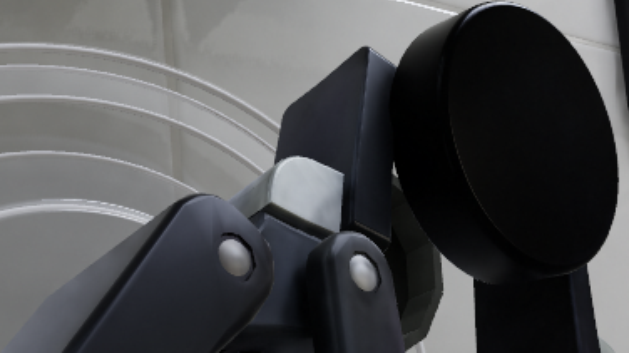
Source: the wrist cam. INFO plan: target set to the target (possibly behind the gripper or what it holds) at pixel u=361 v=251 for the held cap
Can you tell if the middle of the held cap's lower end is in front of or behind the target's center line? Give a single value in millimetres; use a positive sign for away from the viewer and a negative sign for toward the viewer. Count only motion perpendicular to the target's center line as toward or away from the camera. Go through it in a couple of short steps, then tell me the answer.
Leading end at (486, 148), target at (361, 251)
Gap along the axis ≈ 30.7 mm
Pushed straight on, it lands at (378, 208)
Its miss has a component of 34.5 px away from the viewer
Scale that way ≈ 4.11 px/mm
Offset = 34.5 / 4.11 = 8.4 mm
Final answer: 8.4

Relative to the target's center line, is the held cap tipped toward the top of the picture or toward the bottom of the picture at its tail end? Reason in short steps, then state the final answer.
Leading end at (486, 148)
10 mm back along its center line: (531, 133)
If it were straight, that would be at (527, 125)
The difference has a component of 8.9 px toward the bottom of the picture
At about 6.19 px/mm, that's 8.9 / 6.19 = 1.4 mm
Its tail end leans asin(1.4 / 10) = 8° that way, so its leading end points toward the top of the picture
Final answer: Down

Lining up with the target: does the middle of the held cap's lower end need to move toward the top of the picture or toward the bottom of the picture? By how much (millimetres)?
5.6 mm down
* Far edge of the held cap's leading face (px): (553, 114)
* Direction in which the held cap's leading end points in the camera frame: [-0.73, 0.31, 0.61]
